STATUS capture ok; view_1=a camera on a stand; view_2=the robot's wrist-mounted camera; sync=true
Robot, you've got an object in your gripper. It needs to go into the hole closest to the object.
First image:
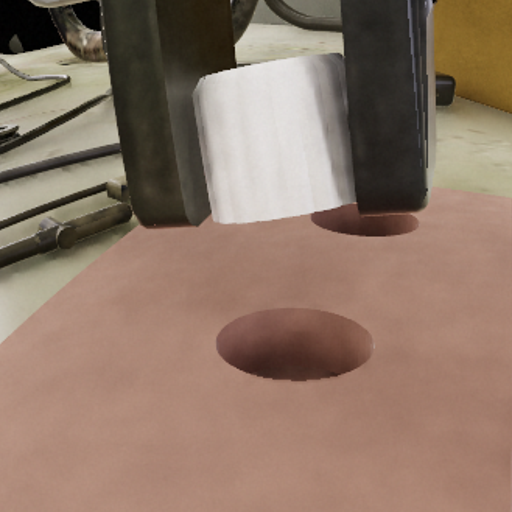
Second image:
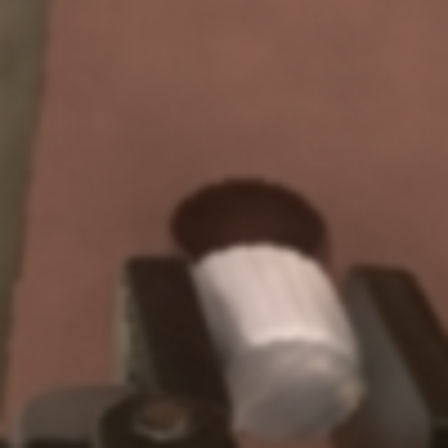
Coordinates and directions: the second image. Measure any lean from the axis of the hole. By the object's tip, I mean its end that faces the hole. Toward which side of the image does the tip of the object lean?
Left
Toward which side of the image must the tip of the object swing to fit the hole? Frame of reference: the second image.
Right
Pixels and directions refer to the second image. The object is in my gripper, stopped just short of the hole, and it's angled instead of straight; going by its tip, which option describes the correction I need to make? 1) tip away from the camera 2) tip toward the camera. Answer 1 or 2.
1
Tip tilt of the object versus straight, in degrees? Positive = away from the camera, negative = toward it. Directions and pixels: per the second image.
-8°
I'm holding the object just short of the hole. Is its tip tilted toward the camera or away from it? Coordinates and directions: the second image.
Toward the camera.
